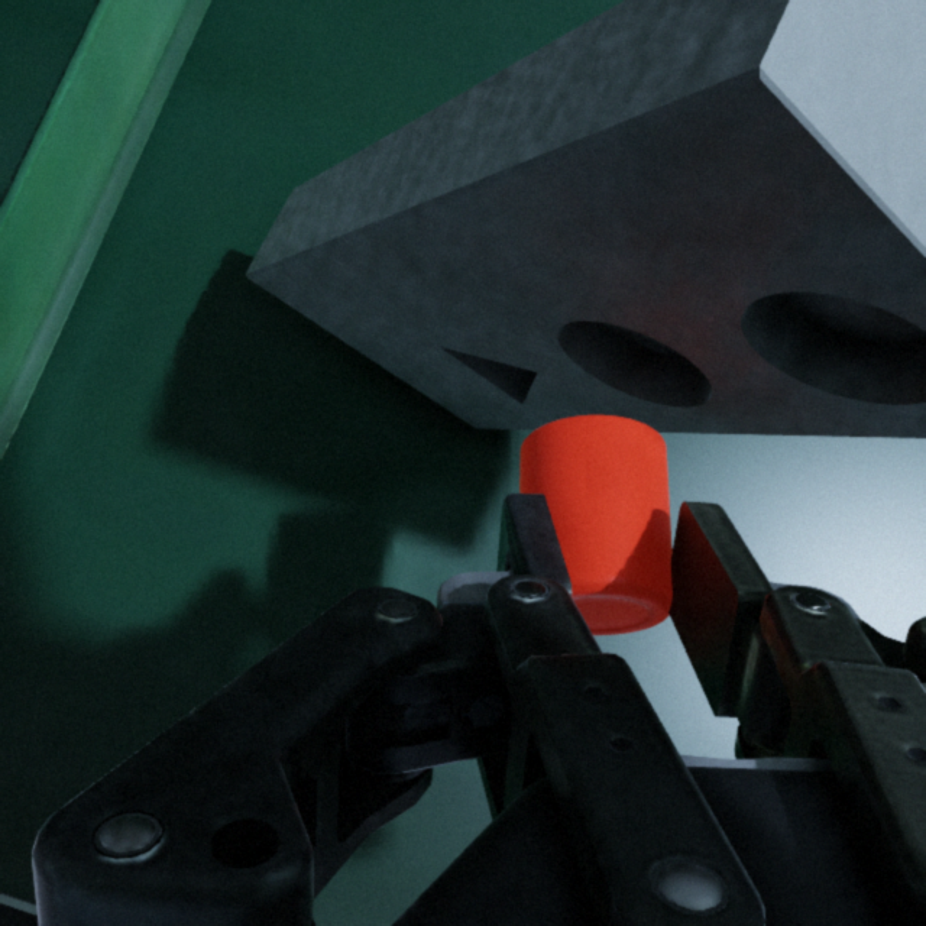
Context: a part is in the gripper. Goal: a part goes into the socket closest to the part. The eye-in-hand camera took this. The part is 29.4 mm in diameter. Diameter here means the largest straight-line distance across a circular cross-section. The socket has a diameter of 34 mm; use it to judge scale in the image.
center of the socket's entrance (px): (633, 366)
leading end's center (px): (592, 449)
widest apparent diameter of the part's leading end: 146 px
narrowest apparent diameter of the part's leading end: 67 px
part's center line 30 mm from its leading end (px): (596, 589)
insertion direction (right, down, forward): [0.43, -0.88, 0.21]
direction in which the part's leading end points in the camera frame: [0.04, -0.89, 0.45]
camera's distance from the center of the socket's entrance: 20.5 cm
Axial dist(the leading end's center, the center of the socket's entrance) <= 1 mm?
no
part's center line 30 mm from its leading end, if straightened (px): (531, 582)
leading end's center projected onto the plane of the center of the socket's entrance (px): (630, 366)
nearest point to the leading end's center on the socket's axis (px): (595, 449)
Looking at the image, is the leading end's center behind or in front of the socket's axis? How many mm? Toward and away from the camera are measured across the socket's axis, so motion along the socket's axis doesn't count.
behind, 1 mm
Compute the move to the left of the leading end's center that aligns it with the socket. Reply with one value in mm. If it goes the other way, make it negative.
-1
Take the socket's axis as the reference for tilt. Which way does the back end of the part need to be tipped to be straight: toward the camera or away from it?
The back end needs to be tipped away from the camera.
